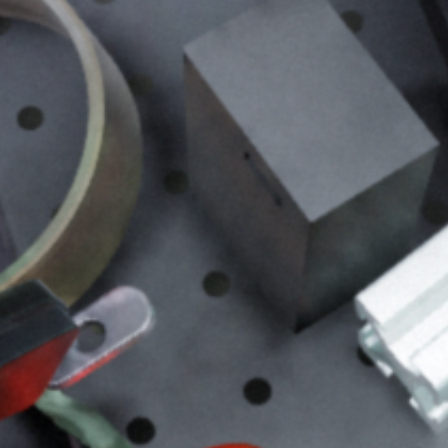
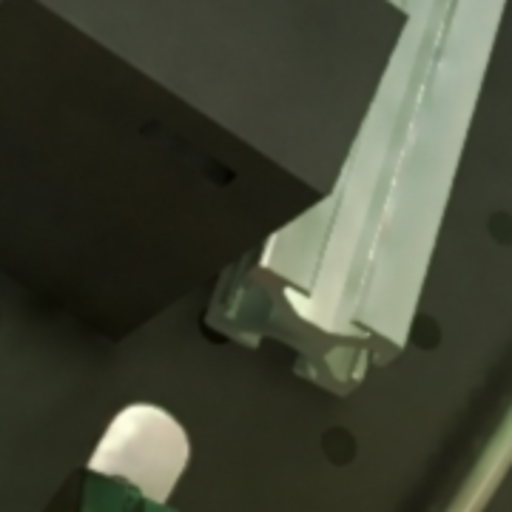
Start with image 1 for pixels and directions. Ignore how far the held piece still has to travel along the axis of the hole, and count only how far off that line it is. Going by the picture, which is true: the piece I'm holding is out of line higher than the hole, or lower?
lower
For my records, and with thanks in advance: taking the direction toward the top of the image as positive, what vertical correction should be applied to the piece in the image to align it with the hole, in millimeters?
+8.0 mm
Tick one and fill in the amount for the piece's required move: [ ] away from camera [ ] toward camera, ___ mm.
Away from camera, 5.6 mm
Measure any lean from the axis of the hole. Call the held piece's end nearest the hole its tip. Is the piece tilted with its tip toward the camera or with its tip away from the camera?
It's tilted 10° with its tip toward the camera.
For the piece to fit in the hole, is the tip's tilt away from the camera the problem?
No
